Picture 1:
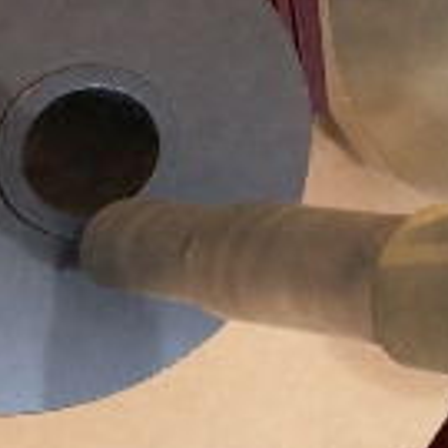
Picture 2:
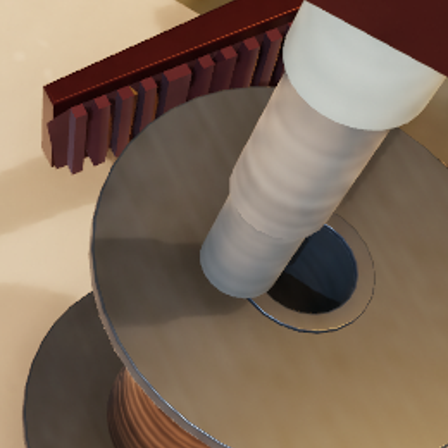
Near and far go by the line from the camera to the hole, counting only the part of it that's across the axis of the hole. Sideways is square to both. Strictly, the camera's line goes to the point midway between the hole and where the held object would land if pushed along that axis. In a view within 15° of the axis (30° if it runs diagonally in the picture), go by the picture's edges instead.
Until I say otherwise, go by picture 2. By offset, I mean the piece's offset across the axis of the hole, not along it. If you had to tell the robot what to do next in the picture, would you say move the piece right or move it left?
I'd say move it right.

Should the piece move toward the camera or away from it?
away

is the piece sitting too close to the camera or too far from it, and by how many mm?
too close to the camera, 8 mm
